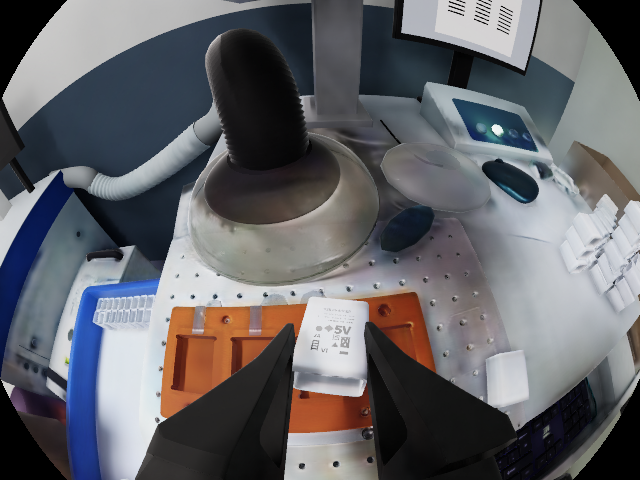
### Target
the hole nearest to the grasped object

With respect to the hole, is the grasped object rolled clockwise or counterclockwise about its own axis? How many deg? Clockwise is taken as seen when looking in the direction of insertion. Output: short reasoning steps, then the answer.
Across its lower end, its midline runs from (303, 351) to (362, 358)
Matched to the hole, that would run from (302, 357) to (362, 352)
So it's rolled about 13° clockwise
Final answer: Clockwise, 13°
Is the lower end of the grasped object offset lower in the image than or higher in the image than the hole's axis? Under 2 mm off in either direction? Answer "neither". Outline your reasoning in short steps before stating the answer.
Lower end at (332, 355), hole at (323, 365)
Gap along the axis ≈ 41.1 mm
Pushed straight in, it lands at (330, 365)
Its miss has a component of 0.1 px down in the image
Scale that way ≈ 1.36 px/mm
Offset = 0.1 / 1.36 = 0.1 mm
Final answer: neither
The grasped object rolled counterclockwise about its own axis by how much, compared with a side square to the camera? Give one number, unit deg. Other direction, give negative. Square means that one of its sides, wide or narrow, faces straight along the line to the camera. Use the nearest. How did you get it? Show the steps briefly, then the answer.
Across its lower end, its midline runs from (303, 351) to (362, 358)
Square to the camera, that would run from (302, 353) to (362, 356)
So it's rolled about 5° clockwise
Final answer: -5
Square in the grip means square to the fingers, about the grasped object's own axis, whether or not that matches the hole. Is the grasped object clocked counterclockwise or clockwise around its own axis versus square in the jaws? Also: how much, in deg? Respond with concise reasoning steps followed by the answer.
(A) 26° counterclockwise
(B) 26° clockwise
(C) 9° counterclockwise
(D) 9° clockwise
Across its lower end, its midline runs from (303, 351) to (362, 358)
Square in the fingers, that would run from (302, 355) to (362, 354)
So it's rolled about 9° clockwise
Final answer: D
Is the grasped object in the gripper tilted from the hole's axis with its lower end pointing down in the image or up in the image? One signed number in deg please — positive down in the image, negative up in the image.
+19
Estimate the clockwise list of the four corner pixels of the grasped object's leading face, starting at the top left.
(310, 320), (364, 325), (359, 397), (293, 388)
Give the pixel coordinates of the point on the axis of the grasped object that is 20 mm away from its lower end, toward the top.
(333, 335)
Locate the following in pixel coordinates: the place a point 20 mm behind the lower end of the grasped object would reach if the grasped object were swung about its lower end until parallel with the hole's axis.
(334, 348)
